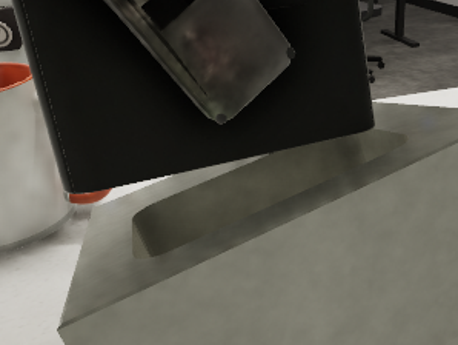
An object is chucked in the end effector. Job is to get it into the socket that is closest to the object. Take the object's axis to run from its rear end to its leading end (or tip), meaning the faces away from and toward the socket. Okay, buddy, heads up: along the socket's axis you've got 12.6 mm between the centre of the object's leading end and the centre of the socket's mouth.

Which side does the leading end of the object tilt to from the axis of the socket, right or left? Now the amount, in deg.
10 degrees left

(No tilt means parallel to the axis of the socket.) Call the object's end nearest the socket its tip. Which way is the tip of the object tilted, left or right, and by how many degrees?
Left, 10 degrees

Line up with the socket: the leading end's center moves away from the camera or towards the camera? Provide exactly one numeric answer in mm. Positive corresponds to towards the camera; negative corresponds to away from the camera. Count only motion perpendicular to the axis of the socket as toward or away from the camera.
-3

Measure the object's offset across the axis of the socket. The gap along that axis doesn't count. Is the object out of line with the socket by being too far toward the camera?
Yes

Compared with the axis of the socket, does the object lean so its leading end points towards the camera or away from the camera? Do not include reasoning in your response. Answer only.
Towards

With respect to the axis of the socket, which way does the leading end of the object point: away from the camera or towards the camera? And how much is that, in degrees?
2 degrees towards

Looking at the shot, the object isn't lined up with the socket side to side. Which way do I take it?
Right

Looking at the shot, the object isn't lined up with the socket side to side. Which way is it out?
Left

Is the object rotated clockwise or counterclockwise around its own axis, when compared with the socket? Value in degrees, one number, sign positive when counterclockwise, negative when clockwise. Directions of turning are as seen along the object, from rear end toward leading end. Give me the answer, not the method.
1

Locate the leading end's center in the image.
[222, 148]

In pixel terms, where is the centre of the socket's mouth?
[264, 178]

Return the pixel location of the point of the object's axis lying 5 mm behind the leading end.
[219, 130]

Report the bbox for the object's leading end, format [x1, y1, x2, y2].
[59, 118, 388, 201]

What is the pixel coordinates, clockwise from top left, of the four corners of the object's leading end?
[80, 166], [317, 118], [388, 127], [59, 201]

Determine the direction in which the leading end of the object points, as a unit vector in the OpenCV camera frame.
[0.16, 0.97, 0.21]

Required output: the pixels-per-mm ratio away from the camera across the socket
0.9

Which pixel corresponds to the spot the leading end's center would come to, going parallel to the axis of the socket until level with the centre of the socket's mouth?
[239, 190]

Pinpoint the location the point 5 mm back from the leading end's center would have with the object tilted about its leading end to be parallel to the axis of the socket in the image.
[216, 131]

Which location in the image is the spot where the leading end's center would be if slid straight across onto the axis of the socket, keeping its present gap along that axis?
[248, 137]
